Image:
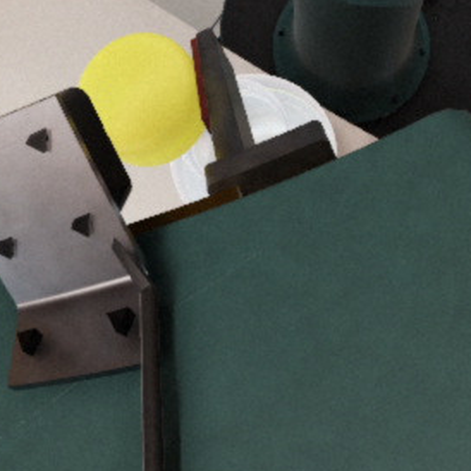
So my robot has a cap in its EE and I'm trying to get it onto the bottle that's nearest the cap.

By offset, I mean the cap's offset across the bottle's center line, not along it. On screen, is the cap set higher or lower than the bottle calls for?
higher

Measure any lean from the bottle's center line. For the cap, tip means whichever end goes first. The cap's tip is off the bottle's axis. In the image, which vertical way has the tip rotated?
Down

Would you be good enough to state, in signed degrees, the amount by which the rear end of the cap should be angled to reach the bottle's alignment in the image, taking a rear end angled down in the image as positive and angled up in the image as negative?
+6°

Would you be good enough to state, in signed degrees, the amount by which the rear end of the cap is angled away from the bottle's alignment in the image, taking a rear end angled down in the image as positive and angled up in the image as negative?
-6°

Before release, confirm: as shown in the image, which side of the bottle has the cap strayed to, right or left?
Left

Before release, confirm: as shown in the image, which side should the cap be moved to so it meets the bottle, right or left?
Right

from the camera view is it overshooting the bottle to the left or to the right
to the left

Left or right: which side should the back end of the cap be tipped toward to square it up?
Right

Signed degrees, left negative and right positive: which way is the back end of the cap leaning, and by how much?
-7°
